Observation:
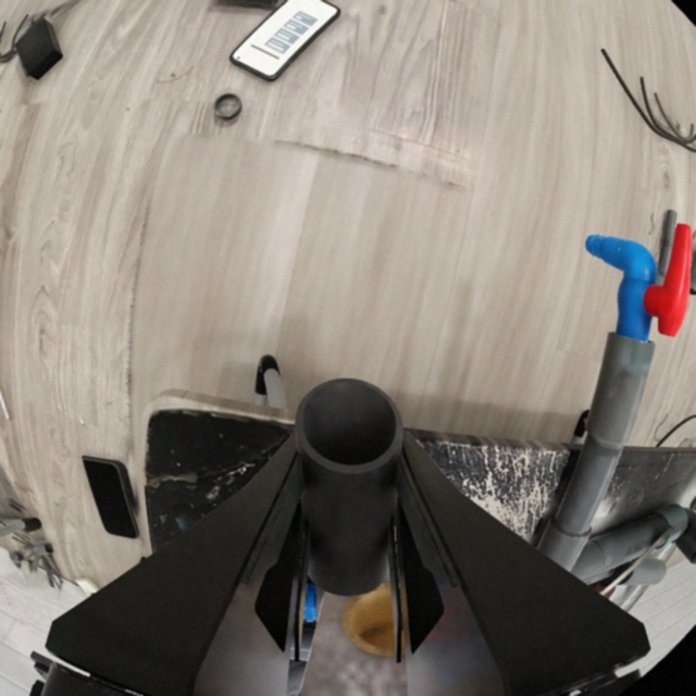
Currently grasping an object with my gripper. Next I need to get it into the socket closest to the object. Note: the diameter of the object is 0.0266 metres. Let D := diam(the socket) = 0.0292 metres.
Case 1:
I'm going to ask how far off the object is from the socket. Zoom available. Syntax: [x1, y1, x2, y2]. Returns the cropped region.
[120, 306, 510, 696]
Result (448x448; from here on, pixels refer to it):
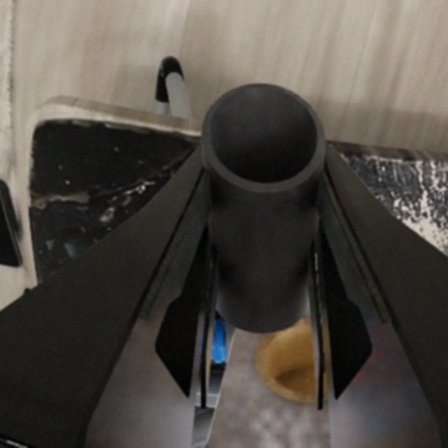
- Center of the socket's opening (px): (309, 357)
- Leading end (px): (262, 297)
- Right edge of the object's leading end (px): (309, 299)
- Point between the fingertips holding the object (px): (263, 165)
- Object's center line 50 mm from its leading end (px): (263, 144)
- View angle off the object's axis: 41°
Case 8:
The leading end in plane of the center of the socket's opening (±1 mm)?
No
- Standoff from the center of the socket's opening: 32 mm
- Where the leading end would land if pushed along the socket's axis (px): (262, 357)
